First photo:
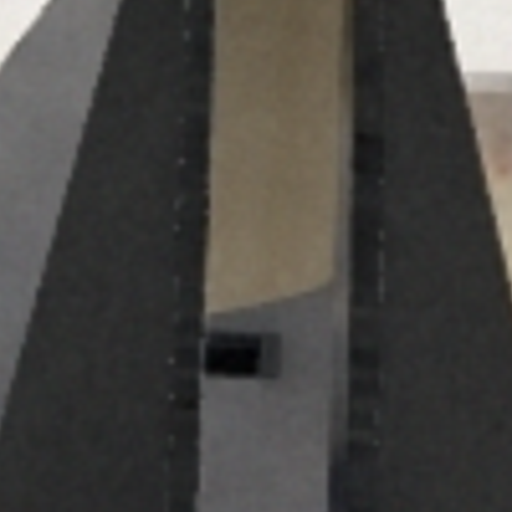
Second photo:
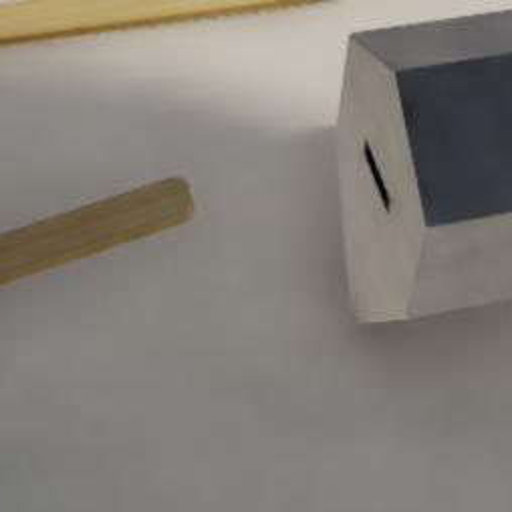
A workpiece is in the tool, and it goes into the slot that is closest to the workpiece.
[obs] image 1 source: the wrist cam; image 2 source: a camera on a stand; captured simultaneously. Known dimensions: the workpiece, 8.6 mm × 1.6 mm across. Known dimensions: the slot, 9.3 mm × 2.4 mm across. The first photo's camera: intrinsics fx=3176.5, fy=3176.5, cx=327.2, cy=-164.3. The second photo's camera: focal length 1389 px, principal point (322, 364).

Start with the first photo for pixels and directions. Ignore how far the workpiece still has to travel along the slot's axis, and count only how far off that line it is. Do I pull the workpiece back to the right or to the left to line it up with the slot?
left

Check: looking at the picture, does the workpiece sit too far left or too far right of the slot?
Too far right

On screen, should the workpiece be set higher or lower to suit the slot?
lower

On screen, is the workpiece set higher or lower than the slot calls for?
higher

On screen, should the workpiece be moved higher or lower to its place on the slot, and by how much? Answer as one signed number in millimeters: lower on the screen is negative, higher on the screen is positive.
-1.7 mm

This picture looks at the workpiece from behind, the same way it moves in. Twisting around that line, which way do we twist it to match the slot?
Clockwise.

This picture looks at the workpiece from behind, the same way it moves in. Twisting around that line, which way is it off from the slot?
Counterclockwise.

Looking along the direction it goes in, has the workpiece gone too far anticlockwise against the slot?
Yes

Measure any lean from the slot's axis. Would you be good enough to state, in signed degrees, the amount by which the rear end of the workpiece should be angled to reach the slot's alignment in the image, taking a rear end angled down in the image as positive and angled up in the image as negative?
+14°

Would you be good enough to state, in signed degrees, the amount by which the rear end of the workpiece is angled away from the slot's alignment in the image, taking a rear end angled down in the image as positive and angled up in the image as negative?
-14°

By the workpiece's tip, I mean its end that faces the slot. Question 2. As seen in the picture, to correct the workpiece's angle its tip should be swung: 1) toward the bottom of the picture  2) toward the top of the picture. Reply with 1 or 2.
2
